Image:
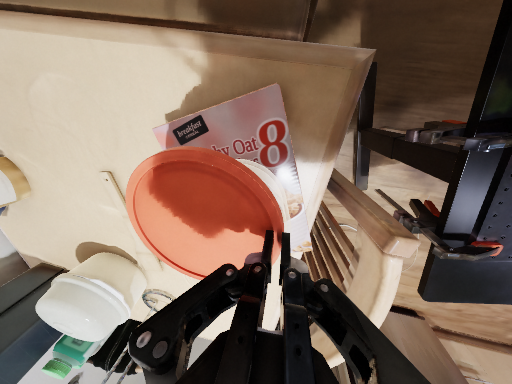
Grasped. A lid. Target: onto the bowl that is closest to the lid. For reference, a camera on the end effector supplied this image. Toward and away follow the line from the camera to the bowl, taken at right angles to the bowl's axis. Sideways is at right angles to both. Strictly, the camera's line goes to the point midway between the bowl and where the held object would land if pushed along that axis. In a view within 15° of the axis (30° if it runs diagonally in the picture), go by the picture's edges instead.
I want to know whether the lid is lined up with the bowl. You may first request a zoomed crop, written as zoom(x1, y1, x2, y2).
zoom(80, 90, 340, 350)
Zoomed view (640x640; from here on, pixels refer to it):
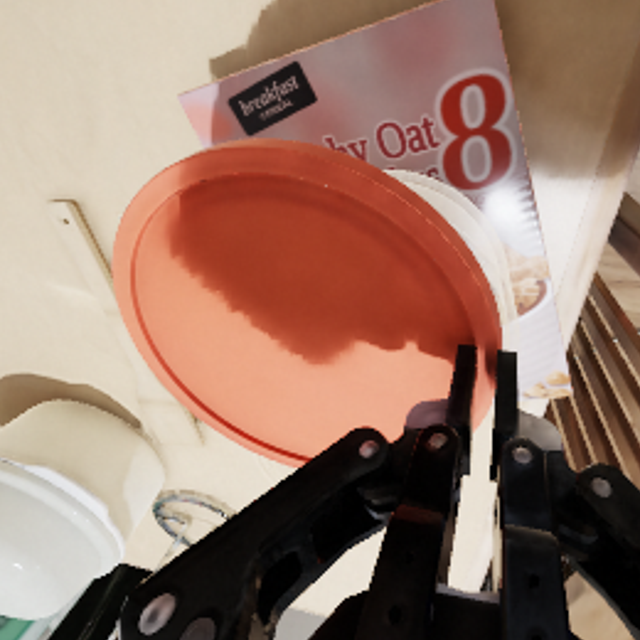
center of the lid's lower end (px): x=307, y=333
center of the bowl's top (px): x=367, y=340
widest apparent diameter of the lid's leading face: 399 px
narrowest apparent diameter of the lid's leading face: 291 px
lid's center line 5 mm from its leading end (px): x=302, y=341
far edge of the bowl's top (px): x=315, y=423
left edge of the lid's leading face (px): x=129, y=237
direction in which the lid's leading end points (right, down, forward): [0.17, -0.45, 0.88]
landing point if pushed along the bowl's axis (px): x=333, y=296
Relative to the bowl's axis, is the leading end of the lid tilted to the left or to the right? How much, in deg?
right, 0.7 degrees
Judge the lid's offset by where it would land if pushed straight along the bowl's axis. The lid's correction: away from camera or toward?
Away from the camera.
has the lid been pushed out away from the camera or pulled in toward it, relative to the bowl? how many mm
pulled in toward the camera, 14.5 mm
